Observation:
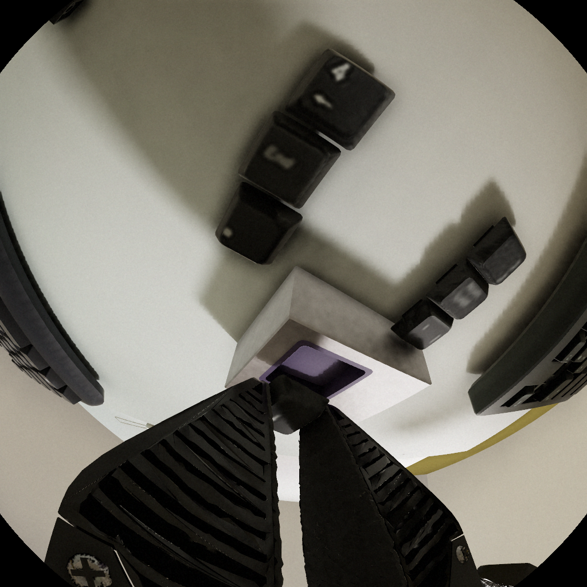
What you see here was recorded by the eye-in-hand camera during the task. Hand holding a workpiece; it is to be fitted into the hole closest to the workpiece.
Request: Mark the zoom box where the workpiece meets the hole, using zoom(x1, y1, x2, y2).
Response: zoom(170, 230, 430, 490)
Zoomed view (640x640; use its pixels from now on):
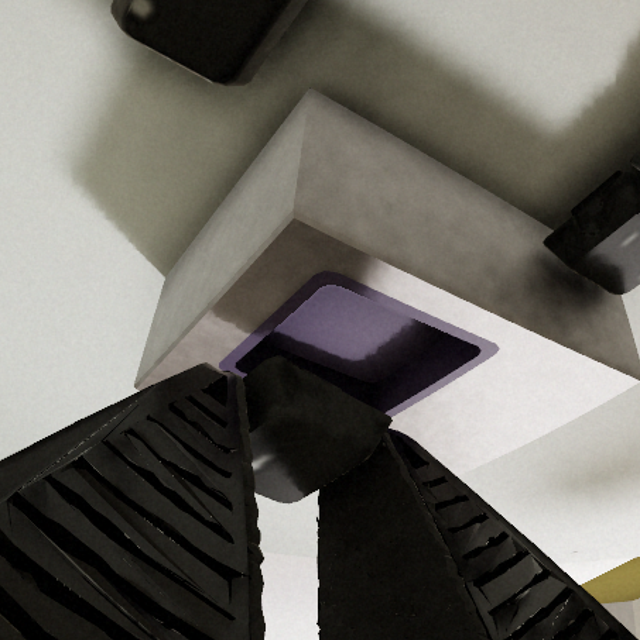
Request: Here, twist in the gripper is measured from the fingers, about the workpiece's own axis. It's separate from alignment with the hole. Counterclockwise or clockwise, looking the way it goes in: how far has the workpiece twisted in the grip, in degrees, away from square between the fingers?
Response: clockwise, 10 degrees
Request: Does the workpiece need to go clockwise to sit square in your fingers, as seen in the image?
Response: No
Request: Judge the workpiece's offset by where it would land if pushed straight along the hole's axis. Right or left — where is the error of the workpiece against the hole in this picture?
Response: Left
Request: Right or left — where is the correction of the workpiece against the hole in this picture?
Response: Right
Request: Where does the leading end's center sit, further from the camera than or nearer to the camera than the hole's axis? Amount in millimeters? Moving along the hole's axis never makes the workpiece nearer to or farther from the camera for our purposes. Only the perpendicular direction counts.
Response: 2.2 mm nearer
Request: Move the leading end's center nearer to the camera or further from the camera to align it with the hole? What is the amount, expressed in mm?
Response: 2.2 mm further
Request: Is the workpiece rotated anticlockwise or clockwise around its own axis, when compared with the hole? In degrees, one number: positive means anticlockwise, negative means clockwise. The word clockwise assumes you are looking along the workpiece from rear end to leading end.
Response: -9
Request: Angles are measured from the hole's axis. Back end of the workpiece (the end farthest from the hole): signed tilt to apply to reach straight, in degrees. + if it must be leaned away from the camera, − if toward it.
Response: 12°
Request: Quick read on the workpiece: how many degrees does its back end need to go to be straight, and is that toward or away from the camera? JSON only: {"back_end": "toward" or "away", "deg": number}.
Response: {"back_end": "away", "deg": 12}
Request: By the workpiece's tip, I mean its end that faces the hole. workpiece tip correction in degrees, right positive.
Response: 7
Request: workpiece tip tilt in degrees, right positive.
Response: -7
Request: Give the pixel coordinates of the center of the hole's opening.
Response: [354, 362]
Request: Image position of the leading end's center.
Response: [283, 394]
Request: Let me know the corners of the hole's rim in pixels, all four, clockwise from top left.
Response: [230, 367], [328, 280], [486, 350], [373, 419]
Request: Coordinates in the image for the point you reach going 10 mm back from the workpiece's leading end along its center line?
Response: [285, 462]
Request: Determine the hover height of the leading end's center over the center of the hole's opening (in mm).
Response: 6.8
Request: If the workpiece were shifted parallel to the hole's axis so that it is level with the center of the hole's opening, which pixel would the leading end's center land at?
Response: [289, 347]
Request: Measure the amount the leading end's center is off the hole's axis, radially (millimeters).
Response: 8.6
